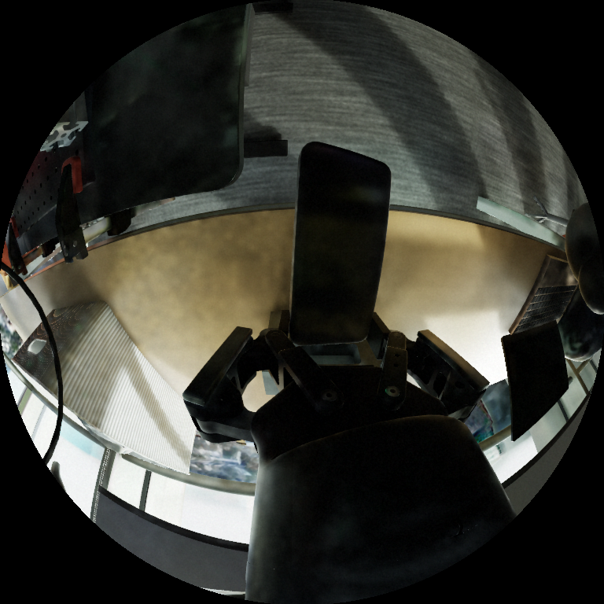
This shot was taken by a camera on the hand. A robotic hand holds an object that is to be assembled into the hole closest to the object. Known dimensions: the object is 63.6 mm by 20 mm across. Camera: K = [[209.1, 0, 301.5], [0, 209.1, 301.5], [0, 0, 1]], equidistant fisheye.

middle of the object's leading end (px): (327, 338)
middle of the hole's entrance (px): (323, 353)
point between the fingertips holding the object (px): (328, 319)
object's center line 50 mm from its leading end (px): (334, 281)
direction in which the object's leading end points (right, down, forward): [-0.05, 0.89, 0.44]
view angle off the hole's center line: 39 degrees
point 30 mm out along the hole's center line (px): (327, 329)
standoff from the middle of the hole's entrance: 20.6 mm
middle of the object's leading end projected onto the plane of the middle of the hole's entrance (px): (324, 354)
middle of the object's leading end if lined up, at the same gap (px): (326, 338)

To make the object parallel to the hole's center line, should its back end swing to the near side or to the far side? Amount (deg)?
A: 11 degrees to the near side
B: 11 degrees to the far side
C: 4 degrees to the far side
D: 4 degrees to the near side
A

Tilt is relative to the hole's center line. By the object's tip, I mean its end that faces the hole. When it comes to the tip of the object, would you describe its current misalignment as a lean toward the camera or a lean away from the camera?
Toward

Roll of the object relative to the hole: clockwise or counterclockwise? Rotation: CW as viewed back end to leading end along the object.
counterclockwise

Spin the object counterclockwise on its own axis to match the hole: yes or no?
no

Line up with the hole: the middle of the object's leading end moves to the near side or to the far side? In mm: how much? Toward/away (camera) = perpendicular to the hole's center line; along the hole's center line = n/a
far side, 0.3 mm
